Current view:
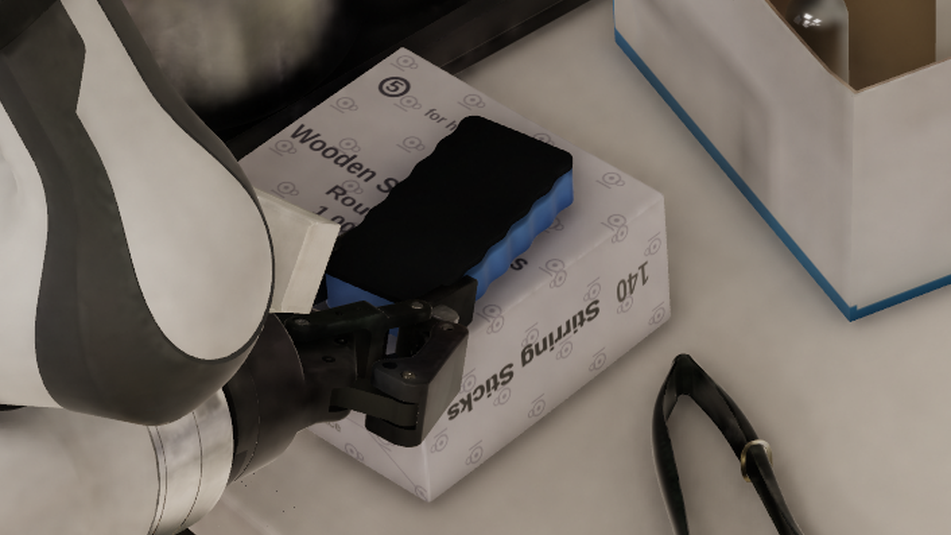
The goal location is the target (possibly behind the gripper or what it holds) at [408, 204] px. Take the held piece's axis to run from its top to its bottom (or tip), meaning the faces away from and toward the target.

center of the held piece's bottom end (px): x=451, y=251
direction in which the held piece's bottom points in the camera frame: [0.04, 0.76, 0.65]
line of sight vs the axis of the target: 49.3 degrees
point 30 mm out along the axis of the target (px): x=404, y=147
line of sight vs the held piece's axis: 48.2 degrees
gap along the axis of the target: 1.8 mm
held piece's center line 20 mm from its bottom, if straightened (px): x=448, y=212
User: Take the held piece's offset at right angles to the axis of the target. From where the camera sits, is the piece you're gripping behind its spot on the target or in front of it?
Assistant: In front
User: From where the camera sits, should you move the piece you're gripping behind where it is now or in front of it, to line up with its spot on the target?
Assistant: Behind
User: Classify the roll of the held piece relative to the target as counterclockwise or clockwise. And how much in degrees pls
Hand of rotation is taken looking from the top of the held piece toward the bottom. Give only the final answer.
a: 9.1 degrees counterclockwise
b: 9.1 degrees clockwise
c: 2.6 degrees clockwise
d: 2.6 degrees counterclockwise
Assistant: a
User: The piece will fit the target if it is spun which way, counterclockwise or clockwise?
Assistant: clockwise
